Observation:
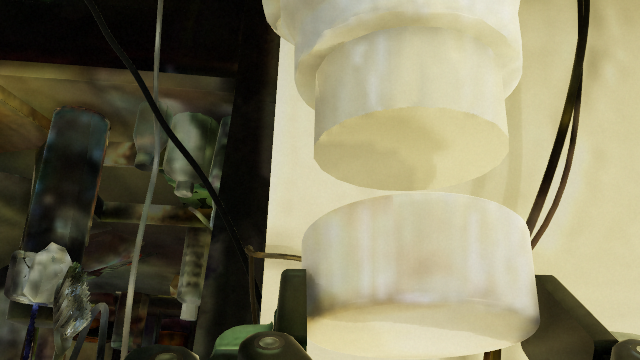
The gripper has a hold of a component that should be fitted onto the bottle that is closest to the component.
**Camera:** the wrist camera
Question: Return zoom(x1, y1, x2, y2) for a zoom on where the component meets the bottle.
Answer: zoom(270, 40, 590, 360)
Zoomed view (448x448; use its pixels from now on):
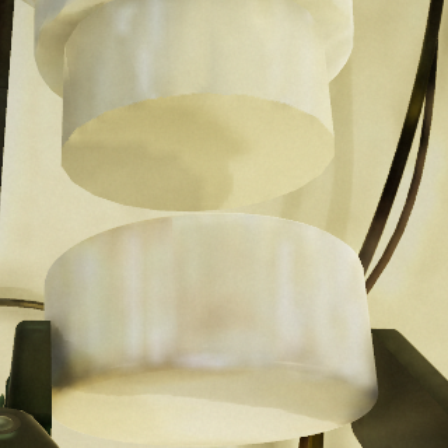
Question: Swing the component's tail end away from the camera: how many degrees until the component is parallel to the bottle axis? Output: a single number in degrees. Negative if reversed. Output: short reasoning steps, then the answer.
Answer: If it were straight, the component would be seen about 73° from end-on
It's seen about 68° from end-on
Its tail end leans 73 - 68 = 5° toward the camera, so its leading end points away from the camera
Answer: 5
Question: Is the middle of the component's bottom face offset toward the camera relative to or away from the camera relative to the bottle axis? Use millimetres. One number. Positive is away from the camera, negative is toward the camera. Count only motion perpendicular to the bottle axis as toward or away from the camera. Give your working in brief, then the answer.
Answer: Leading end at [199, 279], bottle at [195, 161]
Gap along the axis ≈ 23.8 mm
Pushed straight on, it lands at [194, 171]
Its miss has a component of 9.6 px away from the camera
Scale that way ≈ 2.04 px/mm
Offset = 9.6 / 2.04 = 4.7 mm
Answer: 4.7
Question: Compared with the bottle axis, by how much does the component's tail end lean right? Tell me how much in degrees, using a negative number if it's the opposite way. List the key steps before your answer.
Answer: Leading end at [199, 279]
20 mm back along its center line: [205, 378]
If it were straight, that would be at [203, 380]
The difference has a component of 1.9 px right
At about 5.35 px/mm, that's 1.9 / 5.35 = 0.4 mm
Its tail end leans asin(0.4 / 20) = 1° that way, so its leading end points left
Answer: 1
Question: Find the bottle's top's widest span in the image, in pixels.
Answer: 273
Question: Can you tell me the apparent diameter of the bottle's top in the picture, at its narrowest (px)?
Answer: 116
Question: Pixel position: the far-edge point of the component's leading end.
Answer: [201, 330]
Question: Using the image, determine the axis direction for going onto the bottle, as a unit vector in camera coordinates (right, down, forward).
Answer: [0.02, -0.92, 0.39]
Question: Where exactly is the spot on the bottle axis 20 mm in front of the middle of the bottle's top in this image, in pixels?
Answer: [199, 253]
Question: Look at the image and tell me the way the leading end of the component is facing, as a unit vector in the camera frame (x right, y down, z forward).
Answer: [0.01, -0.88, 0.47]
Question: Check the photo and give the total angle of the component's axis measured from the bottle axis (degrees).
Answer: 5
